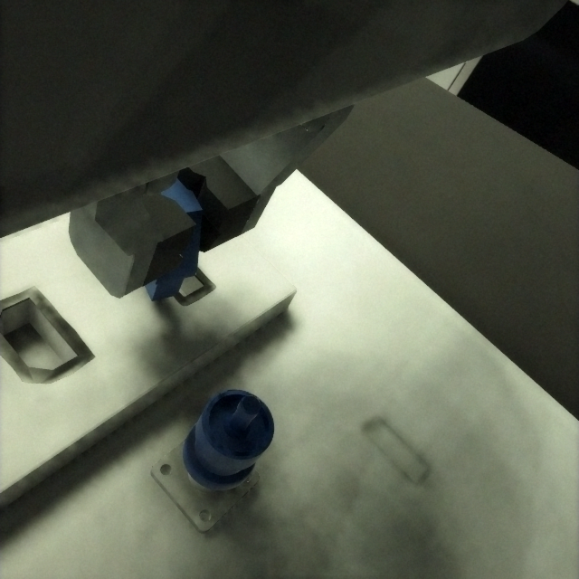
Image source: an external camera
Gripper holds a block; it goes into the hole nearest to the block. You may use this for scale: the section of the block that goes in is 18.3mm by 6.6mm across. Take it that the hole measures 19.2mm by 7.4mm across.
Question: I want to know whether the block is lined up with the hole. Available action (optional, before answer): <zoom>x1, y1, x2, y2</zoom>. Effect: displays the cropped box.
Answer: <zoom>30, 140, 260, 370</zoom>
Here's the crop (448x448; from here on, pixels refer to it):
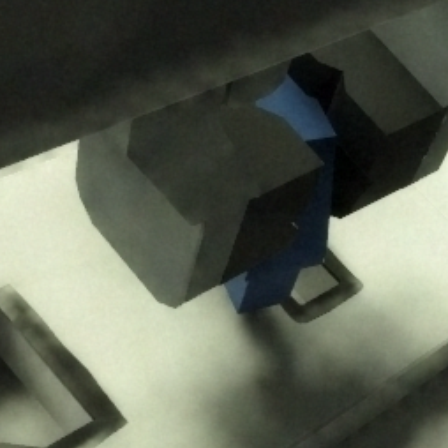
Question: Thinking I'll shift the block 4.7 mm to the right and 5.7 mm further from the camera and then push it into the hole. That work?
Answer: Not yet. Tilt the block's top 2° to the left and 4° further from the camera, pivoting on its bottom. Twist it 16° anticlockwise, as seen from its top. Then make that move, and slide it straight in.
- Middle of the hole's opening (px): [274, 244]
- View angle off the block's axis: 37°
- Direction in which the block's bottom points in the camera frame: [-0.38, 0.54, 0.75]
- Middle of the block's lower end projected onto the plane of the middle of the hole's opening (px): [229, 267]
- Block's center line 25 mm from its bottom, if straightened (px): [271, 99]
